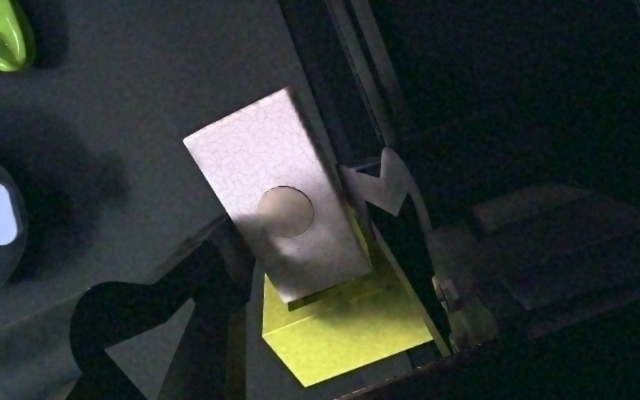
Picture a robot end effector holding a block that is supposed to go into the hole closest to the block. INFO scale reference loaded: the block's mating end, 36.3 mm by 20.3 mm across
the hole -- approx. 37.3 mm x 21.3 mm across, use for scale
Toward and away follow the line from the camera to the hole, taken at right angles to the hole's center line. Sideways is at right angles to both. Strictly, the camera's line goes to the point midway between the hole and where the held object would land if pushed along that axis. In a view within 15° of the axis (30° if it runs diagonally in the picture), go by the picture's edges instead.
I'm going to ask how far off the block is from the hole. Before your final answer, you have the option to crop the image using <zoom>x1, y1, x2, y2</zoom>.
<zoom>140, 0, 520, 380</zoom>
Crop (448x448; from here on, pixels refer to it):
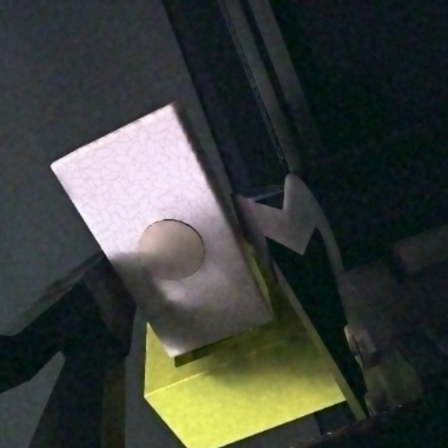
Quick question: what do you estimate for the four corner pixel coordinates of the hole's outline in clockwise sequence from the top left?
(173, 323), (264, 285), (280, 326), (174, 368)
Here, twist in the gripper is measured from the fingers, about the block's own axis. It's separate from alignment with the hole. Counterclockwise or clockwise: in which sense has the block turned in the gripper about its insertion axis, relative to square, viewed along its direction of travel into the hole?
Clockwise
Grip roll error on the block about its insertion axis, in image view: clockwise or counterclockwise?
clockwise
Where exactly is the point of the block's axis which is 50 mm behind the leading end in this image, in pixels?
(151, 192)
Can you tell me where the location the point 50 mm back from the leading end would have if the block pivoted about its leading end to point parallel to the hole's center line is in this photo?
(151, 200)
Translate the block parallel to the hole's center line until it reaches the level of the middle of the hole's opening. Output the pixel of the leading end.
(224, 328)
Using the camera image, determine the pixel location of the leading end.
(221, 322)
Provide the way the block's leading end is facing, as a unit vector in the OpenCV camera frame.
[0.42, 0.84, 0.35]
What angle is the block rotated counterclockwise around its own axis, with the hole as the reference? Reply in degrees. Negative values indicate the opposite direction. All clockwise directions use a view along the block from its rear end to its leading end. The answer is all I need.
-4
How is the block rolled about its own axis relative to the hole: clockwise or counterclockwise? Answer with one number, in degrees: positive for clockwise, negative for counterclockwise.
+4
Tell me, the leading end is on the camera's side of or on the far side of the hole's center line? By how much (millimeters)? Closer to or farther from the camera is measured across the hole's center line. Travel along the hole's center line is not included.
Camera's side, 2.2 mm
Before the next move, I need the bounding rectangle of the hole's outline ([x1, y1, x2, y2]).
[173, 285, 280, 368]
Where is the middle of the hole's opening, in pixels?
(222, 324)
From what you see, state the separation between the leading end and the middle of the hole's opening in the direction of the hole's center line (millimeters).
3.3 mm
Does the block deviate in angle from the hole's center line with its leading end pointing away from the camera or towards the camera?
Towards
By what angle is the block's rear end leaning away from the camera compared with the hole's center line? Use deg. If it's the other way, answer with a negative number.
+9
